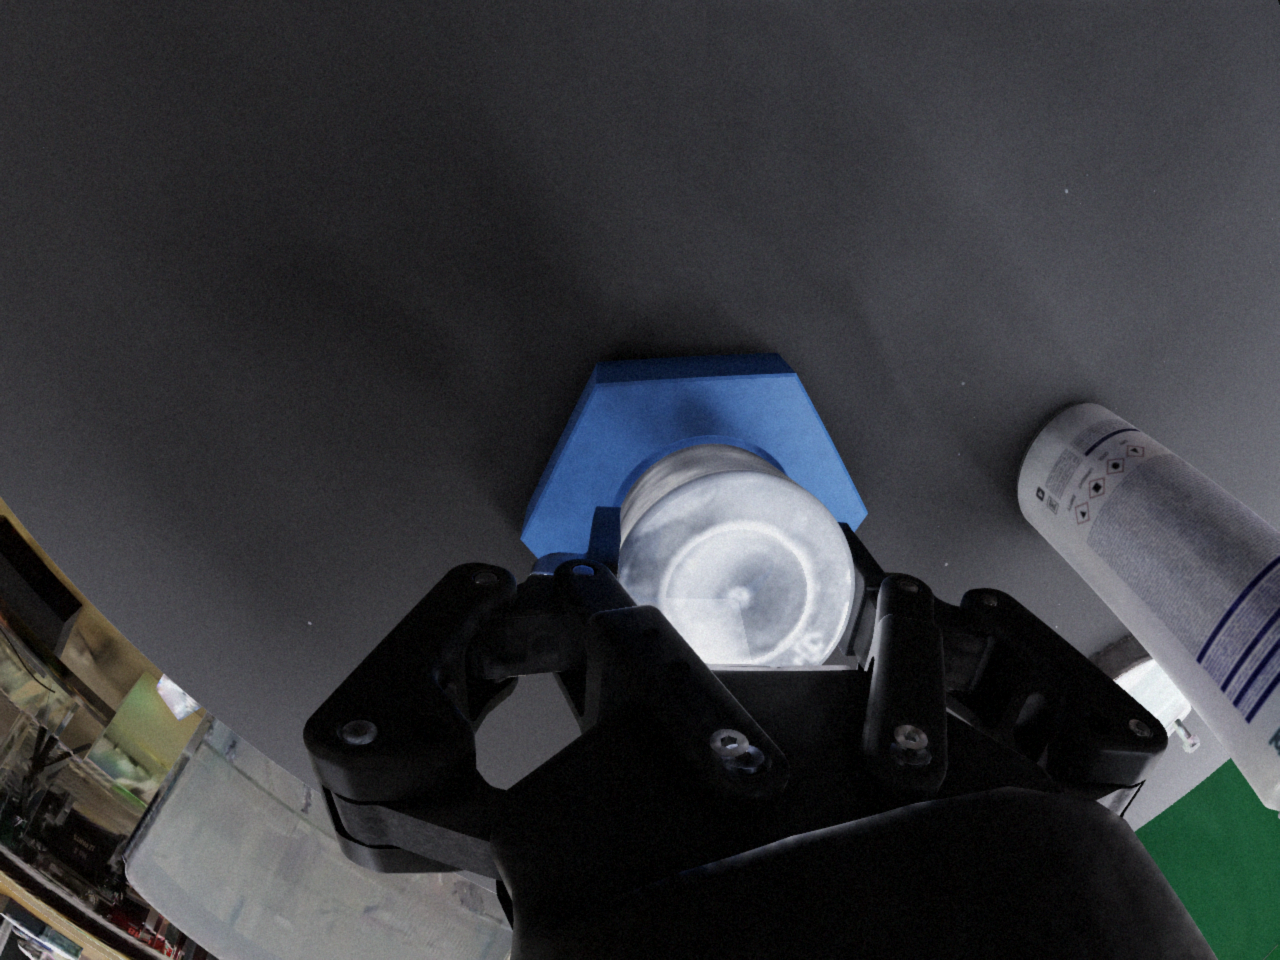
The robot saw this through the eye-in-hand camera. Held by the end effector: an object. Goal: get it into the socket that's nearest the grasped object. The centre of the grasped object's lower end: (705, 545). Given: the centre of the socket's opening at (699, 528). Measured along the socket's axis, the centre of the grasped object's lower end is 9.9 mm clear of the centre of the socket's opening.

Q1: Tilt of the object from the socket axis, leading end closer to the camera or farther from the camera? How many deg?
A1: Farther, 18°
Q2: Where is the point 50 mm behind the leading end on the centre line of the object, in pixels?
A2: (730, 605)
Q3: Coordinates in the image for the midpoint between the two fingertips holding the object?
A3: (716, 539)
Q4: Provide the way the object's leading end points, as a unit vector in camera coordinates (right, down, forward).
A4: [-0.02, -0.17, 0.98]
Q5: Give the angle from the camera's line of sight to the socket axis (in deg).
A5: 33°
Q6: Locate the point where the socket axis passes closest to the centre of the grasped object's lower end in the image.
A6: (703, 545)
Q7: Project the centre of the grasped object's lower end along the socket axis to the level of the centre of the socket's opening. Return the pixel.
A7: (700, 528)
